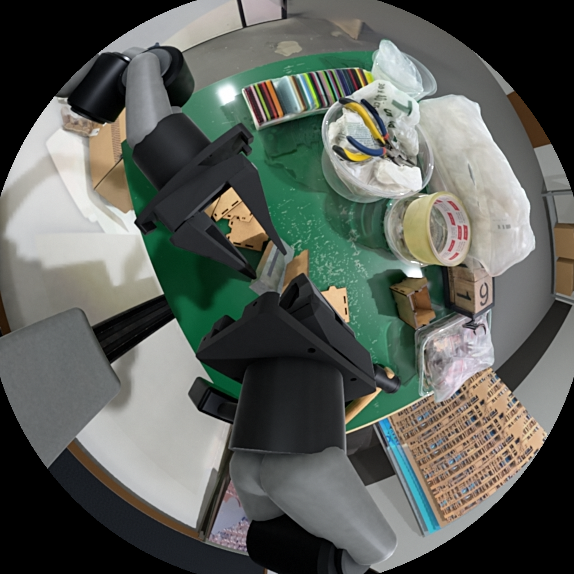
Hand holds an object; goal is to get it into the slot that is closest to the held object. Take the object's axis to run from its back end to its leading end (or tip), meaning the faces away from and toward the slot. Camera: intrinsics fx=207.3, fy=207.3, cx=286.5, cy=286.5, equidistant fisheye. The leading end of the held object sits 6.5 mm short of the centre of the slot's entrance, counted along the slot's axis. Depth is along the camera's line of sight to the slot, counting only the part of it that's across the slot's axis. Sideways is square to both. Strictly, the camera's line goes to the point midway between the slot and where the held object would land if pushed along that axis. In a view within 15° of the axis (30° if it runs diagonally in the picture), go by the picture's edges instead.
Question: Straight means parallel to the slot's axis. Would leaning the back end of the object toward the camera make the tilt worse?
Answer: No
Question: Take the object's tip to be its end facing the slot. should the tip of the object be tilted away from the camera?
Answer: yes
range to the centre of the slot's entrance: 23.2 cm
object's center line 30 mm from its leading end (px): (307, 263)
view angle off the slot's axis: 57°
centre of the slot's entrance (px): (274, 258)
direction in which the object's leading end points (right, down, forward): [-0.73, 0.48, 0.49]
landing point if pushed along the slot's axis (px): (280, 282)
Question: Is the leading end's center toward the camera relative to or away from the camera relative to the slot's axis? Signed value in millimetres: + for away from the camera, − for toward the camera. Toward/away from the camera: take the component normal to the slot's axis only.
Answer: -17.2
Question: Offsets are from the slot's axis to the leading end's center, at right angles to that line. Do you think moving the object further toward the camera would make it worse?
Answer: Yes
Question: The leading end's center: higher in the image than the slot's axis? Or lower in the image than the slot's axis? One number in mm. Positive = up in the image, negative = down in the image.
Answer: -24.2
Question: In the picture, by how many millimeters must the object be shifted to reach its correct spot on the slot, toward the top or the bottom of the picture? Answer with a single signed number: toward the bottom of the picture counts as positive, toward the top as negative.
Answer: -24.2 mm
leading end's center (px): (285, 279)
